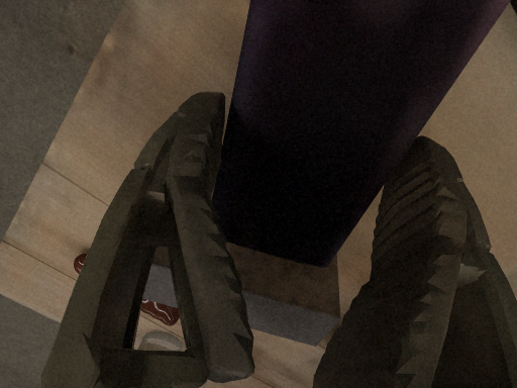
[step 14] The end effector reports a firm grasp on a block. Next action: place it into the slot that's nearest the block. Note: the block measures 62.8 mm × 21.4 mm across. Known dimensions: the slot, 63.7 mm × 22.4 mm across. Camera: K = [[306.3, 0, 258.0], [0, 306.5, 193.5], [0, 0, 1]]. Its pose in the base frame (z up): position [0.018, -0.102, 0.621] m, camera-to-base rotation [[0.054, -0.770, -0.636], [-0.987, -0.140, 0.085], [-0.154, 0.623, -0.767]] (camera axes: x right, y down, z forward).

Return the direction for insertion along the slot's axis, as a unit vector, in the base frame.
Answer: [-0.98, 0.20, 0.00]
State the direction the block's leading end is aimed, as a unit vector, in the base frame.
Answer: [-0.98, 0.19, -0.02]
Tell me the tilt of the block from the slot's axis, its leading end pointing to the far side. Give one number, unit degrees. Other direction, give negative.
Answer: 1
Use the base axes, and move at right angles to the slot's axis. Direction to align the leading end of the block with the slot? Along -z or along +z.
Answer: -z
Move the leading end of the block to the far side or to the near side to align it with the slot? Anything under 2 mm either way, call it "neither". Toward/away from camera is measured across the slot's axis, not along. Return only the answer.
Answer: Far side
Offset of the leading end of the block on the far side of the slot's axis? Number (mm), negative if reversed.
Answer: -14.3
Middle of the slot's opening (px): (262, 237)
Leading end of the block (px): (268, 239)
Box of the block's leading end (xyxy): [205, 210, 325, 270]
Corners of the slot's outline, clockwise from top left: (215, 208), (315, 238), (314, 267), (204, 235)
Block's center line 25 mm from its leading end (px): (282, 205)
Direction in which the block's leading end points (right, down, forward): [-0.24, 0.71, 0.66]
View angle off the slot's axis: 43°
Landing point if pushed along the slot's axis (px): (260, 257)
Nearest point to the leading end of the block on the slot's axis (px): (270, 219)
